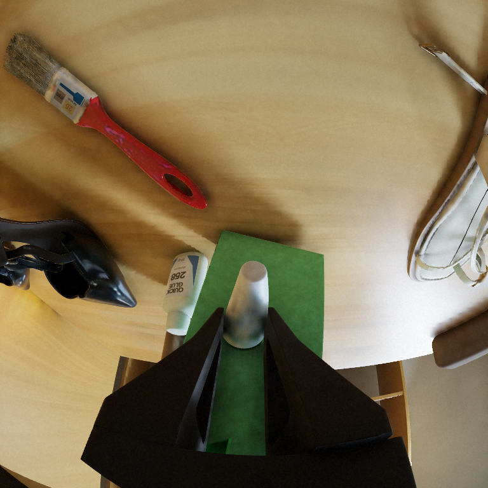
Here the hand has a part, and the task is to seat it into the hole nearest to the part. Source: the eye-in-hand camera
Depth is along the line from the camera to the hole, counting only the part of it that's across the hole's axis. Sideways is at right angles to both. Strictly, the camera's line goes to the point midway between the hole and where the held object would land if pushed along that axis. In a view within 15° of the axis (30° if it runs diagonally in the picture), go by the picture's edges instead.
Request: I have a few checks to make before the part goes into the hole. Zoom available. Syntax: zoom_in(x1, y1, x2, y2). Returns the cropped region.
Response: zoom_in(180, 250, 330, 400)
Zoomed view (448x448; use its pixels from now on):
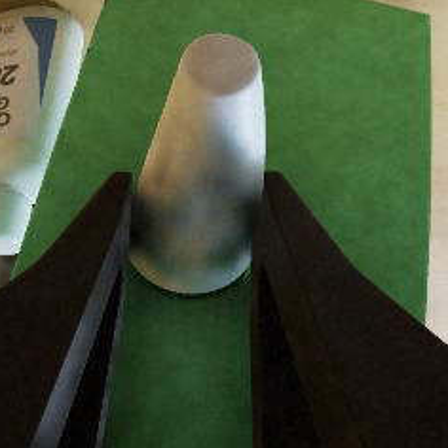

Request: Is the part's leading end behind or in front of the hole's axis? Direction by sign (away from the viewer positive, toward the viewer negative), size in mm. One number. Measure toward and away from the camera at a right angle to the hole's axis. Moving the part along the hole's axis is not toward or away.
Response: -4.7

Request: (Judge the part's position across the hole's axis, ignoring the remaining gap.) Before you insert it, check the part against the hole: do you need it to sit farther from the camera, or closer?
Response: Farther

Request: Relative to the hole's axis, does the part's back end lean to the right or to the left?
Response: Left

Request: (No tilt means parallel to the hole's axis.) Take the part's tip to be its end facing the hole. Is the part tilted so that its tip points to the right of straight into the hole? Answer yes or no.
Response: yes
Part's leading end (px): [189, 237]
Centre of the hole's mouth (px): [188, 231]
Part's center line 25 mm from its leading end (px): [200, 179]
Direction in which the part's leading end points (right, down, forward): [-0.07, 0.65, 0.76]
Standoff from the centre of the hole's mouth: 9.7 mm
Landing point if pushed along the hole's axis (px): [182, 253]
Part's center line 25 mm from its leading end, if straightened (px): [212, 181]
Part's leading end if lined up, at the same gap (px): [195, 213]
